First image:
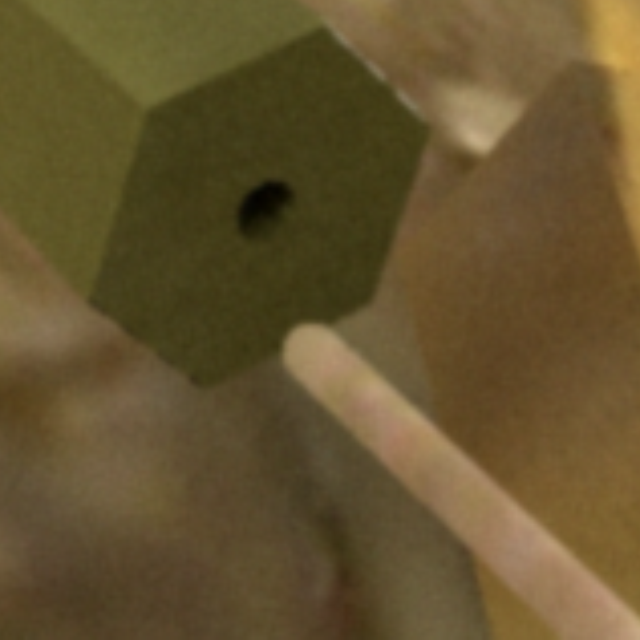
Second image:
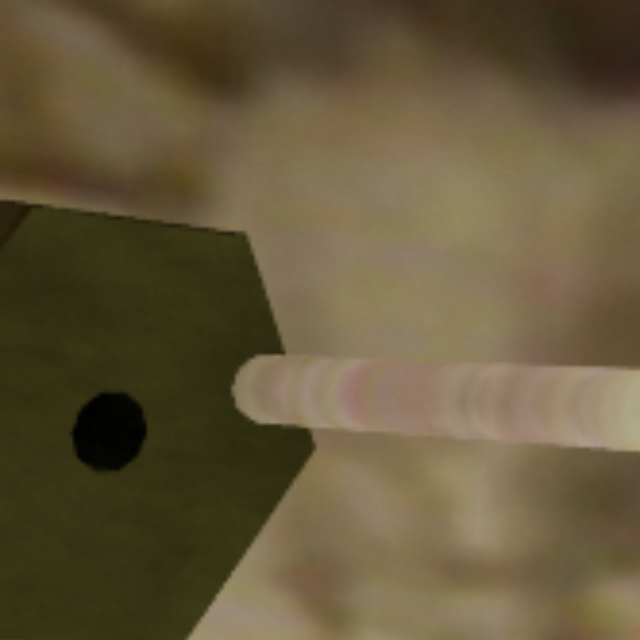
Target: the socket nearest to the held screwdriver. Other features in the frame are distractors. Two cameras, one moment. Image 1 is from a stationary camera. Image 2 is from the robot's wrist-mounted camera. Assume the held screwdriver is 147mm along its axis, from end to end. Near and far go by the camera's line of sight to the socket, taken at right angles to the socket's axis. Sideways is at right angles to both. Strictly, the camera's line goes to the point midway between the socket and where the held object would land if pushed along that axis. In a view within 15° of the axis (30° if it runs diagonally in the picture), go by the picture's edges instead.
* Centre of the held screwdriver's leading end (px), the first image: (295, 337)
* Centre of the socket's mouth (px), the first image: (266, 211)
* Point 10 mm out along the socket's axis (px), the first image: (343, 279)
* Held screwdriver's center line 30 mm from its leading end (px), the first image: (590, 618)
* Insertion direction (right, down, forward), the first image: [-0.52, -0.35, 0.78]
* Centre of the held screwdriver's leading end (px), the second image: (250, 387)
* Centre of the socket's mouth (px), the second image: (109, 431)
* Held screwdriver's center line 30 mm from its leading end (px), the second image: (558, 405)
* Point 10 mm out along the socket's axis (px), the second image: (196, 452)
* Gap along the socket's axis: 8.6 mm
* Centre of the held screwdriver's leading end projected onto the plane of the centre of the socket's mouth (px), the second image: (174, 372)
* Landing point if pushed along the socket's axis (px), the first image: (231, 276)
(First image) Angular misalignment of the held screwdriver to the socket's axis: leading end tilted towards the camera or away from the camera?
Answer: Towards
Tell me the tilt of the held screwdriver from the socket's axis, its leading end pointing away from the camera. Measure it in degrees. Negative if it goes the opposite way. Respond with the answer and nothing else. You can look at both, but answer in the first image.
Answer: -5
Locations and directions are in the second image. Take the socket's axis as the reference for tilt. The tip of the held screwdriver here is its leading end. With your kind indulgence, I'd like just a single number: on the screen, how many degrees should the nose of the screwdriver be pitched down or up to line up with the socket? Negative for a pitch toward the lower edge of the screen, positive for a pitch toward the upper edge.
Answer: +4°
